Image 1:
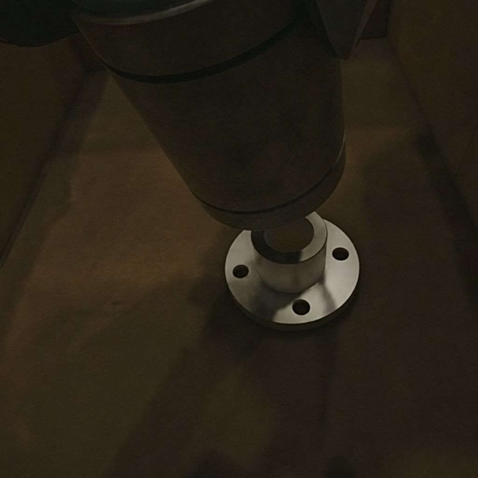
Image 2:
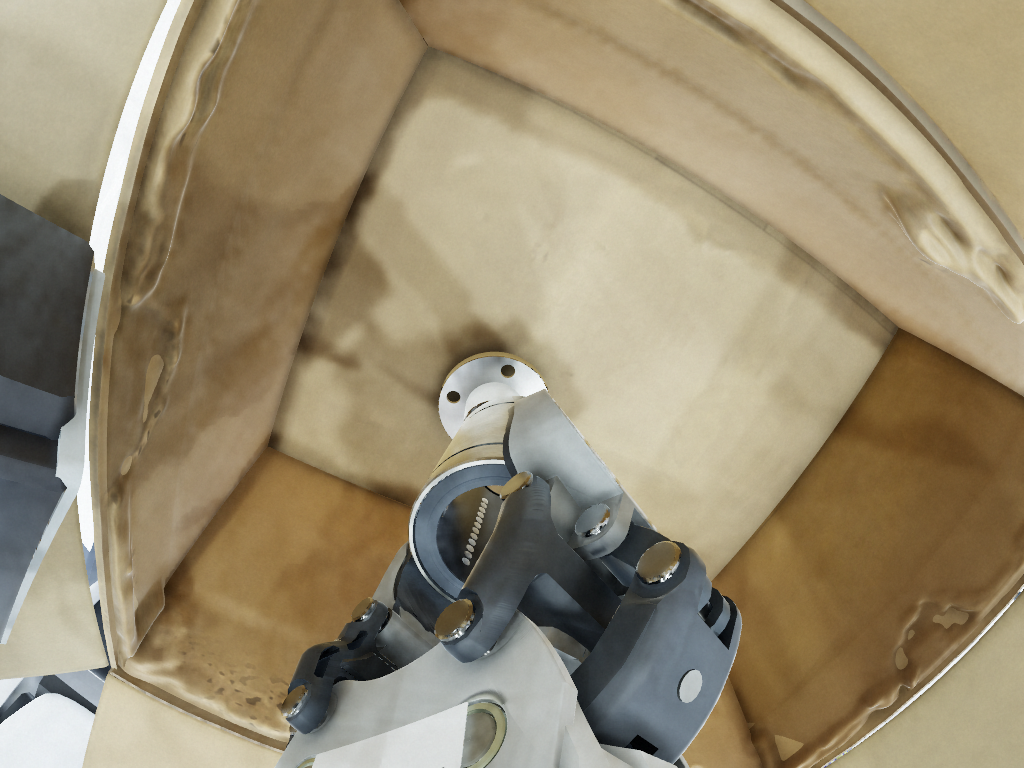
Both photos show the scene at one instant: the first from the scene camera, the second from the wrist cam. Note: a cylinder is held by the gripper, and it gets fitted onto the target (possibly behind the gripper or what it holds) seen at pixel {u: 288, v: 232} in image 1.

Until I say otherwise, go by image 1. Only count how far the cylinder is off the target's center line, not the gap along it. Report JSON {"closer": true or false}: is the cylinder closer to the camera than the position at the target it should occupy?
{"closer": false}
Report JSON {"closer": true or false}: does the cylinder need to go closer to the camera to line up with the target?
{"closer": true}
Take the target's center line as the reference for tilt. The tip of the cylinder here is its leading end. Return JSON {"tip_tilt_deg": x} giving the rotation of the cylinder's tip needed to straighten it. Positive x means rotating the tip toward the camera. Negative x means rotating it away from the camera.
{"tip_tilt_deg": 11}
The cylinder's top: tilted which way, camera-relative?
Toward the camera.
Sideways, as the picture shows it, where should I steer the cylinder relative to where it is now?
Further right
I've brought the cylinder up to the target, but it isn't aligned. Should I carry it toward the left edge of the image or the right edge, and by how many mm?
The right edge, 6 mm
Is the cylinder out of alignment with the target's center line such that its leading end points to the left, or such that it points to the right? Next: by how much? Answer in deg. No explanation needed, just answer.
right, 8°
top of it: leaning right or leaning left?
left
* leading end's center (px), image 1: (265,162)
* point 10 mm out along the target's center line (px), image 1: (287,214)
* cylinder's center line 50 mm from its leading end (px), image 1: (217,24)
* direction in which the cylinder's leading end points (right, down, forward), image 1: [0.27, 0.44, 0.86]
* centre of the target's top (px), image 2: (494,428)
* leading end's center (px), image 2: (516,457)
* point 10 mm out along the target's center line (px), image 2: (494,439)
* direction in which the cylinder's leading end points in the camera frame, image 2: [0.08, -0.21, 0.98]
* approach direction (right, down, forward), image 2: [-0.02, -0.40, 0.92]
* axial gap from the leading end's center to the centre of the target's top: 28 mm
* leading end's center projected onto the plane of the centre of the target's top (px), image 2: (515,424)
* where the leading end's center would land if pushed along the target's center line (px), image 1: (271,218)
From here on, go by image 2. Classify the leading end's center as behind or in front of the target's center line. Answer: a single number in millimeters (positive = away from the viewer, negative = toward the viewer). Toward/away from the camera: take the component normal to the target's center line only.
-2
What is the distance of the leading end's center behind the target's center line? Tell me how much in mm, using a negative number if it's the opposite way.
-2
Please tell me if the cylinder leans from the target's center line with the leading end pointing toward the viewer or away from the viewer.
away
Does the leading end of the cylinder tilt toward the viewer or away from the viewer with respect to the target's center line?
away
